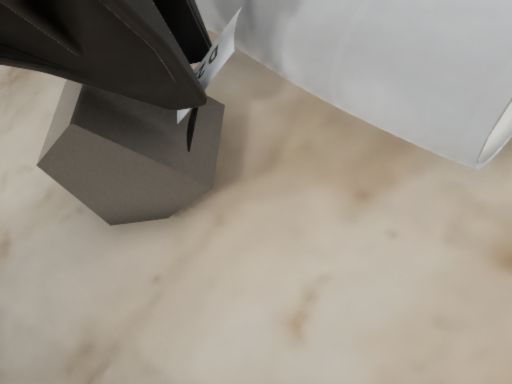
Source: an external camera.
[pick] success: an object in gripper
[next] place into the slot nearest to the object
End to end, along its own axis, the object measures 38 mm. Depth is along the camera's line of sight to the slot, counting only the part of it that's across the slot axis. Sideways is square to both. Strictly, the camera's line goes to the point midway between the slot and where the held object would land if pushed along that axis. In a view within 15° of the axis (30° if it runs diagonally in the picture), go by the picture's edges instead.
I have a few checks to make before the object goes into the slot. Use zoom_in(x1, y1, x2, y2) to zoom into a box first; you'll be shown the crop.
zoom_in(100, 20, 280, 200)
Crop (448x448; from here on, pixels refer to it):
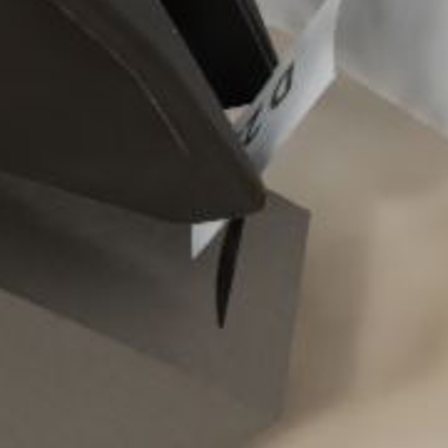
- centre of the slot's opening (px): (226, 265)
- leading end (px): (196, 205)
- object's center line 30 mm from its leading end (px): (305, 59)
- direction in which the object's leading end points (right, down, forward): [-0.52, 0.42, 0.75]
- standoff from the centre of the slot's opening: 2.5 mm
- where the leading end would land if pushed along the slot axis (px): (186, 214)
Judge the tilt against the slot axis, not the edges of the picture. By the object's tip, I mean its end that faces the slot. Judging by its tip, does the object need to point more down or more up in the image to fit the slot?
up
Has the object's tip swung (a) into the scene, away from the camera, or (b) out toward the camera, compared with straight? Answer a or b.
a
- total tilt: 6.8°
